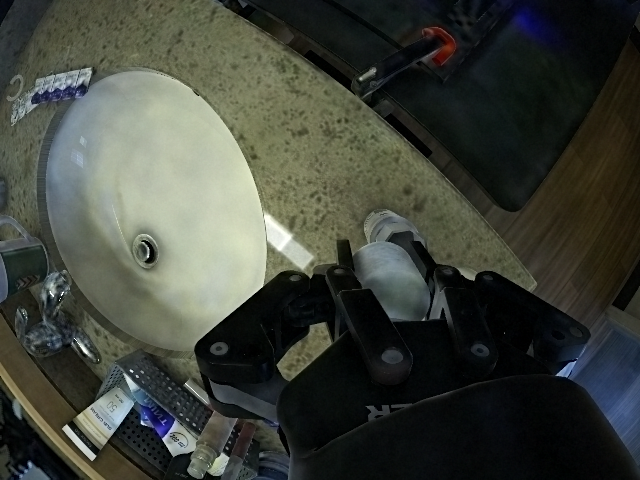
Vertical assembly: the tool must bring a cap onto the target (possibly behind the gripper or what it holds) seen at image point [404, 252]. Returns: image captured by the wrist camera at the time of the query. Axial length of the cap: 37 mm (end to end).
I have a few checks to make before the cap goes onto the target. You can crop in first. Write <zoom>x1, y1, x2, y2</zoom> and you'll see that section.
<zoom>280, 180, 470, 370</zoom>
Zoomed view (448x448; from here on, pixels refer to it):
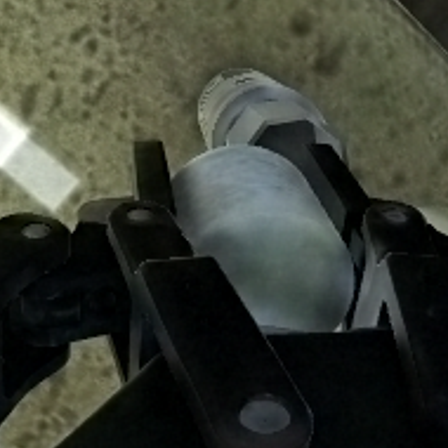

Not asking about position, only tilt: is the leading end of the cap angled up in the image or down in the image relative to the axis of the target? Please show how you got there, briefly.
Leading end at (236, 212)
30 mm back along its center line: (259, 279)
If it were straight, that would be at (252, 254)
The difference has a component of 25.2 px down in the image
At about 4.96 px/mm, that's 25.2 / 4.96 = 5.1 mm
Its back end leans asin(5.1 / 30) = 10° that way, so its leading end points up in the image
Answer: up

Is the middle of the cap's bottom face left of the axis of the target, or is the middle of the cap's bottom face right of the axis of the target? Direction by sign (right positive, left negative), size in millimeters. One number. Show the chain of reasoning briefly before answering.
Leading end at (236, 212), target at (294, 171)
Gap along the axis ≈ 15.7 mm
Pushed straight on, it lands at (229, 195)
Its miss has a component of 63.8 px left
Scale that way ≈ 3.94 px/mm
Offset = 63.8 / 3.94 = 16.2 mm
Answer: -16.2

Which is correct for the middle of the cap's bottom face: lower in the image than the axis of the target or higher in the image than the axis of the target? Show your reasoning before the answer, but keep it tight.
Leading end at (236, 212), target at (294, 171)
Gap along the axis ≈ 15.7 mm
Pushed straight on, it lands at (229, 195)
Its miss has a component of 25.3 px down in the image
Scale that way ≈ 3.92 px/mm
Offset = 25.3 / 3.92 = 6.5 mm
Answer: lower

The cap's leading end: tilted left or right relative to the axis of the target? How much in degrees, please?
left, 3°

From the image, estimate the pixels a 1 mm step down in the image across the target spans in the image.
3.9

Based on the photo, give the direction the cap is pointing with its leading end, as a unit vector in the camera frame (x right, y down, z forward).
[0.03, -0.33, 0.94]

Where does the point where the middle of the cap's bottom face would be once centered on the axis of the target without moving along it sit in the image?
(307, 185)
